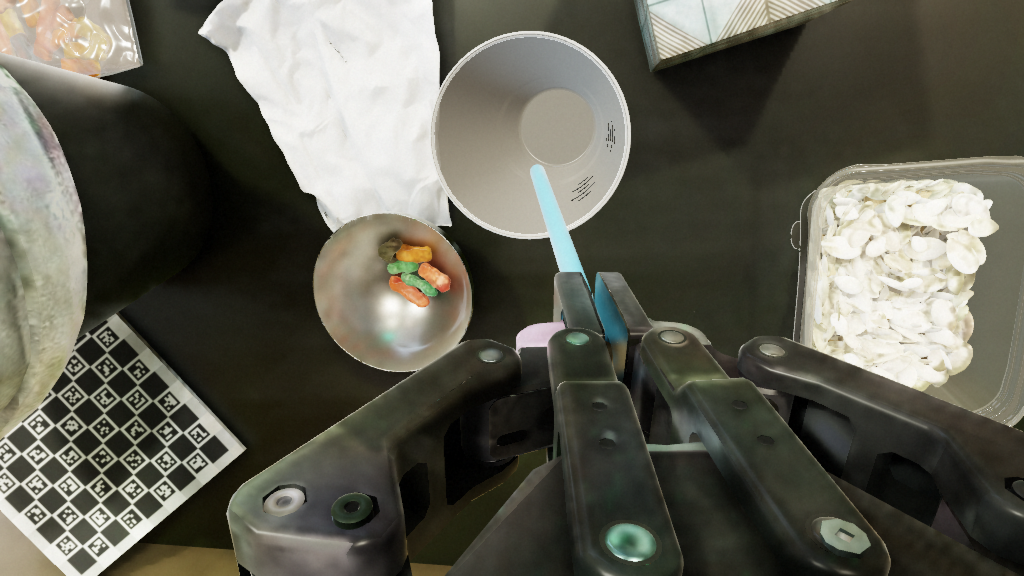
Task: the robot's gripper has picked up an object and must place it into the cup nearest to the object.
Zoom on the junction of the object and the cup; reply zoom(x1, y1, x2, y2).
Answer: zoom(360, 0, 850, 490)
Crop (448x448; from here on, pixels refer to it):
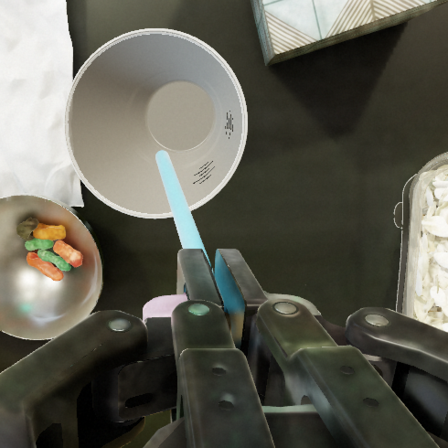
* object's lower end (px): (161, 156)
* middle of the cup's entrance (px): (152, 127)
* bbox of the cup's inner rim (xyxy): [66, 33, 243, 215]
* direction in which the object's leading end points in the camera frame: [-0.06, -0.45, 0.89]
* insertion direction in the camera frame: [0.16, -0.27, 0.95]
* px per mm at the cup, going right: 1.9

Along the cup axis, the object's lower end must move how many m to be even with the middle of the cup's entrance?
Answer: Unclear when looking along the axis: roughly 0.000 to 0.020 m. A side view would settle it.
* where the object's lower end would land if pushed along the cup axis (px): (162, 155)

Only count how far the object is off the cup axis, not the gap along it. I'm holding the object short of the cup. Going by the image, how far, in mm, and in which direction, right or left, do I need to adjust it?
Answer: 5 mm, left

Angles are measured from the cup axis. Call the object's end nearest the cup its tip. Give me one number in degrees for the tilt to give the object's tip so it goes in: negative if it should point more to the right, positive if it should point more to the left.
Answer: -12°

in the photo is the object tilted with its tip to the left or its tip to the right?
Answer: left

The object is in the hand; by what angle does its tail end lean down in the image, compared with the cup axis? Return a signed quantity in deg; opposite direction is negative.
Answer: 11

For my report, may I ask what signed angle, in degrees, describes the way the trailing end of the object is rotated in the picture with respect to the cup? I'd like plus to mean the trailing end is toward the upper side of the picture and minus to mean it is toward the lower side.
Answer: -11°

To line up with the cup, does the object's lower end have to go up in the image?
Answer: yes

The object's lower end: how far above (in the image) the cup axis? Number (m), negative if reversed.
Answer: -0.014
